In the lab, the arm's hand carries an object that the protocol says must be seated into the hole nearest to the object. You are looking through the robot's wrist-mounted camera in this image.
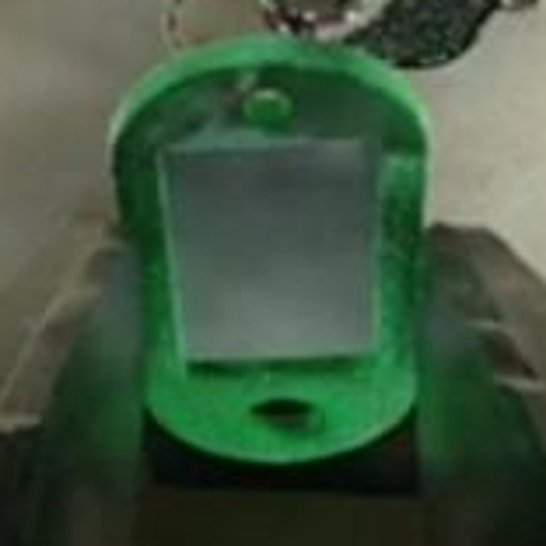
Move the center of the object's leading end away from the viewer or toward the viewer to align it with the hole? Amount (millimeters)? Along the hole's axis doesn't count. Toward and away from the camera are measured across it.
Toward, 0.3 mm
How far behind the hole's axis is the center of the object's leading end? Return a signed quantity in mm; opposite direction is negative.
0.3
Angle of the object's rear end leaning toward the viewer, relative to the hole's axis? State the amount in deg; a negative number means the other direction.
-5
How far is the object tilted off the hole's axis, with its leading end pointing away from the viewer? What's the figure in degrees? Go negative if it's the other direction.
-5
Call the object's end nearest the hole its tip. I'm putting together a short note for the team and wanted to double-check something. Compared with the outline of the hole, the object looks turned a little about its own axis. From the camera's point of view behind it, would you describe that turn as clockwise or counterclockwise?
Counterclockwise
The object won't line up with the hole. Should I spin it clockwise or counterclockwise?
Spin it 6° clockwise.
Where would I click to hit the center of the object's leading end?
[283, 450]
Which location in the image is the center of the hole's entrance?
[281, 468]
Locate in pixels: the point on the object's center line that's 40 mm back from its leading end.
[268, 137]
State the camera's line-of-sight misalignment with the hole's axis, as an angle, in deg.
27 degrees
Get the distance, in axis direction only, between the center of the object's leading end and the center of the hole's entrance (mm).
2.8 mm
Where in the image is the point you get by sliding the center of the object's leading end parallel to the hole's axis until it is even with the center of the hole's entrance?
[285, 465]
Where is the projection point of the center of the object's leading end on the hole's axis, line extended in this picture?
[279, 453]
